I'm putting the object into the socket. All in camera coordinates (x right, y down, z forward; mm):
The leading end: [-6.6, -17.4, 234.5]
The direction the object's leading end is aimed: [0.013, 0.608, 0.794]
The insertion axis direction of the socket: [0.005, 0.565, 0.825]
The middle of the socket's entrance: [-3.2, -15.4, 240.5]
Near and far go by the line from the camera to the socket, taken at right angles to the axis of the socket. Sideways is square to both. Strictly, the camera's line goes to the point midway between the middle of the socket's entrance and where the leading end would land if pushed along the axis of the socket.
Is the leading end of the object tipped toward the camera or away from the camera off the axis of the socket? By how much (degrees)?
3 degrees toward

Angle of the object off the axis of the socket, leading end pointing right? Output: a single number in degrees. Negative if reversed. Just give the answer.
0

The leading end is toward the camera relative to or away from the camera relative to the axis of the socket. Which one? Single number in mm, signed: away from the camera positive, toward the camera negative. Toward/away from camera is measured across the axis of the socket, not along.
-2

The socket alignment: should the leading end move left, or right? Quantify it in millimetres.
3 mm right
